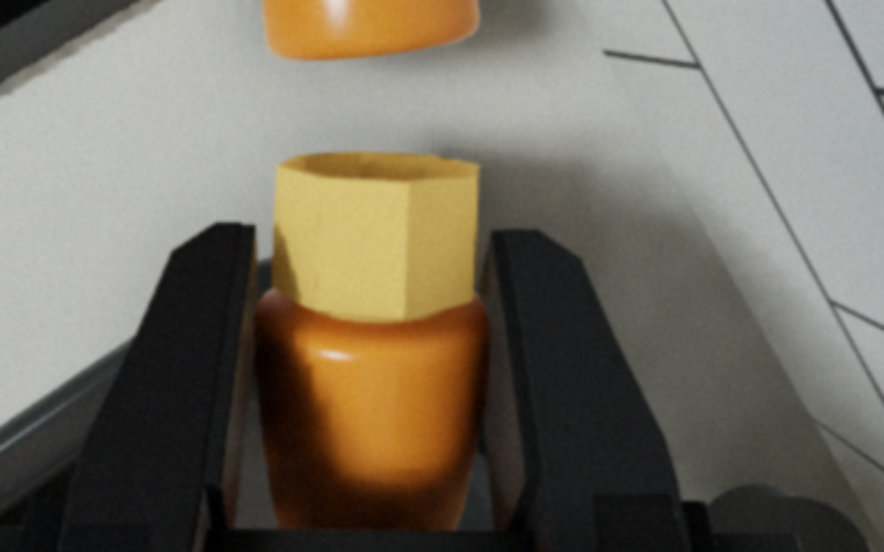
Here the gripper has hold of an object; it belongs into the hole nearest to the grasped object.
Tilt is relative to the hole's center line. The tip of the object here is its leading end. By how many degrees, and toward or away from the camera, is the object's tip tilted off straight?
5.5 degrees, away from the camera.

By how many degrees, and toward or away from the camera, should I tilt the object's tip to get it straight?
5.5 degrees, toward the camera.

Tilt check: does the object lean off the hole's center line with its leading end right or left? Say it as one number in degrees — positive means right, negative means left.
8.7

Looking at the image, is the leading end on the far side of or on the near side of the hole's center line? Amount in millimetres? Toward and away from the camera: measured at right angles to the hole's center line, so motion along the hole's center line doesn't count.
Hard to tell from this view: somewhere between 28 mm to the near side and 11 mm to the near side. I'd look again from closer, or from another side.
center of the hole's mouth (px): (374, 45)
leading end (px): (381, 164)
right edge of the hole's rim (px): (463, 35)
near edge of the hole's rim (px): (376, 55)
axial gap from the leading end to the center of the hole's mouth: 16 mm
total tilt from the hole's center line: 10.3 deg
